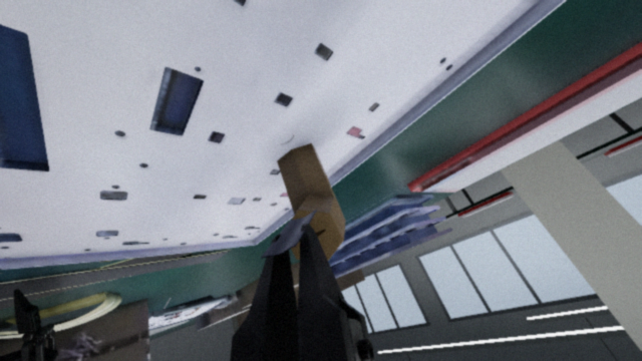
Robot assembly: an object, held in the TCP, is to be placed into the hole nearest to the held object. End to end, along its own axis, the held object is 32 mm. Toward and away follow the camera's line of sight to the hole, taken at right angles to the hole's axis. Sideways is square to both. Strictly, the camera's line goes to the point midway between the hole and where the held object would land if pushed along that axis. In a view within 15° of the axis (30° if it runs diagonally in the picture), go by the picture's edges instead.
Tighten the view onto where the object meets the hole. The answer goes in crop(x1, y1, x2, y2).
crop(240, 160, 380, 300)
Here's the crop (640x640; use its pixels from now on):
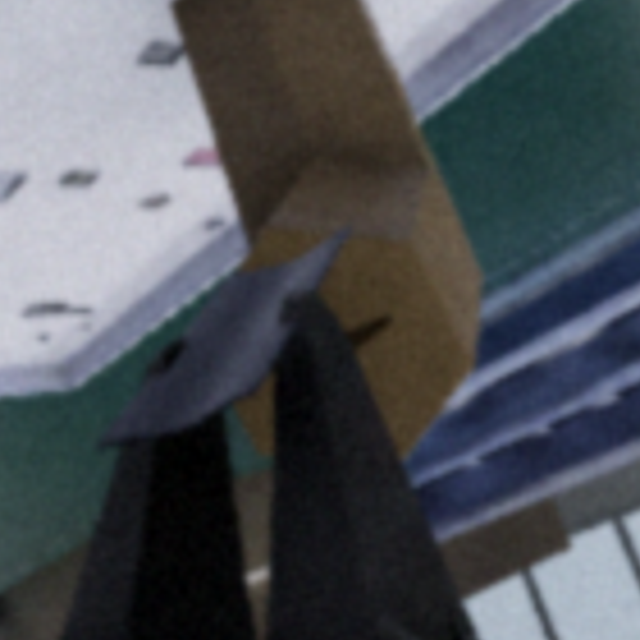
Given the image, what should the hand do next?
Swing the object's rear end 2° right and 4° toward the camera, pivoting on its leading end. Move the object 8.4 mm right and 12.3 mm away from the camera. Then push it straight in.
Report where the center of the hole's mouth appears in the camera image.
(331, 352)
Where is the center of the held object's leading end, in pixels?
(290, 257)
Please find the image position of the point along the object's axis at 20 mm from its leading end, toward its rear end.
(228, 351)
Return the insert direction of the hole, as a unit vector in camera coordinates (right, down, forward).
[0.13, -0.21, 0.97]
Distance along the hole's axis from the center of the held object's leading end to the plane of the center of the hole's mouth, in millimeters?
8.6 mm
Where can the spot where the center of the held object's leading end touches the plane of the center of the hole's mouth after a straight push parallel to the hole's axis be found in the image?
(306, 230)
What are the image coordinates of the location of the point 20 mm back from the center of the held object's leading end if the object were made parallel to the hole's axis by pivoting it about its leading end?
(242, 341)
